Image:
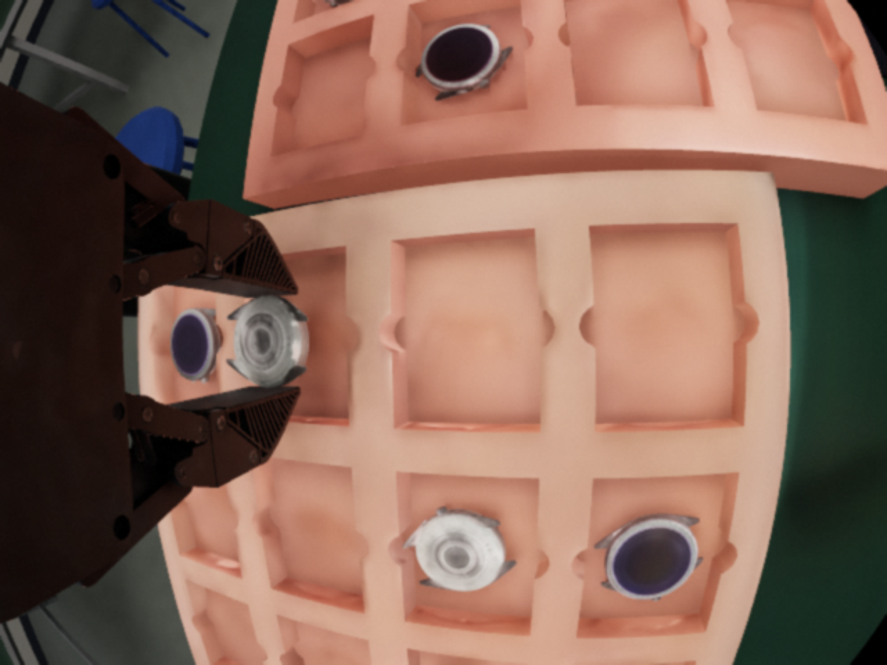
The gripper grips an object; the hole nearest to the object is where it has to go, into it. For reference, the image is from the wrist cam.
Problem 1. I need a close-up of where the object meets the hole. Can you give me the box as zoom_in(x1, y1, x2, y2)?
zoom_in(150, 180, 490, 520)
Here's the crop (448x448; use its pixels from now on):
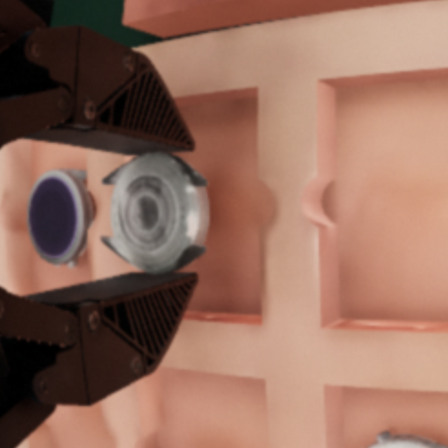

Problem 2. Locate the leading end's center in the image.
[164, 212]

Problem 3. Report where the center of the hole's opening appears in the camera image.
[187, 208]

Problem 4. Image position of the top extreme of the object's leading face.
[164, 153]

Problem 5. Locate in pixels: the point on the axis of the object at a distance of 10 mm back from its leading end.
[146, 213]

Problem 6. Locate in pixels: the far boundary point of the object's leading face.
[123, 214]

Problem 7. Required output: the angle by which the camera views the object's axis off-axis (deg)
39°

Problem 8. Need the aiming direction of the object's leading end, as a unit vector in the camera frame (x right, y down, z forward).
[0.30, 0.00, 0.95]

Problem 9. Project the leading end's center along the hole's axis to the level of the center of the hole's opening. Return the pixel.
[170, 212]

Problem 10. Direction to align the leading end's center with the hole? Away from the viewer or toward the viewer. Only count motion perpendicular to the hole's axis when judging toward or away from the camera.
Toward

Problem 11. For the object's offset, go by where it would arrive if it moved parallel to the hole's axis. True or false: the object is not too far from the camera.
False

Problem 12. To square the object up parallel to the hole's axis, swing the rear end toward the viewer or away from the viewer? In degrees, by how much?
0°

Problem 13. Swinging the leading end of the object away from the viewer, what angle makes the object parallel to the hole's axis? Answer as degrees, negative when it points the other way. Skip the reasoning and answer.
0
